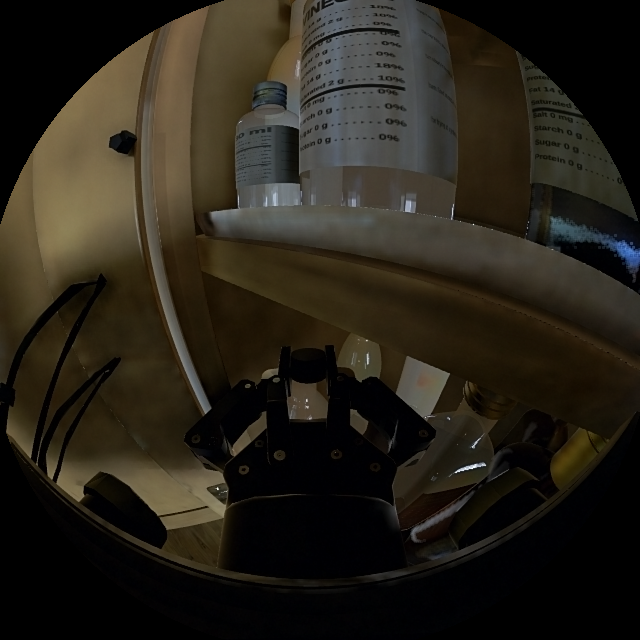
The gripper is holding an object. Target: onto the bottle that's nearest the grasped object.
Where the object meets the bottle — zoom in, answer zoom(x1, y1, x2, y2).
zoom(260, 320, 360, 420)
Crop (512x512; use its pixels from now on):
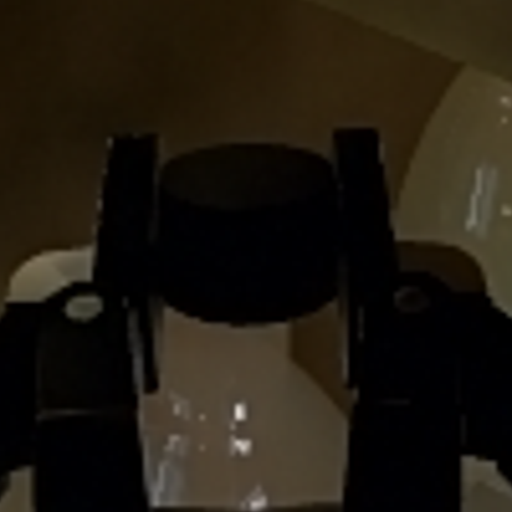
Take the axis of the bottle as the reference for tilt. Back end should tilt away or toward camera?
toward
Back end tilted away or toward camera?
away
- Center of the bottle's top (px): [211, 307]
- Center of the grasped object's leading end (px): [249, 282]
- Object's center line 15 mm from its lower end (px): [246, 196]
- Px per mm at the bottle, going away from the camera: 4.3
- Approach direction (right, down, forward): [0.00, 0.87, 0.49]
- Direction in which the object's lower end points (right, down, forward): [0.02, 0.97, 0.23]
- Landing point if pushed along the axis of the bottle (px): [250, 304]
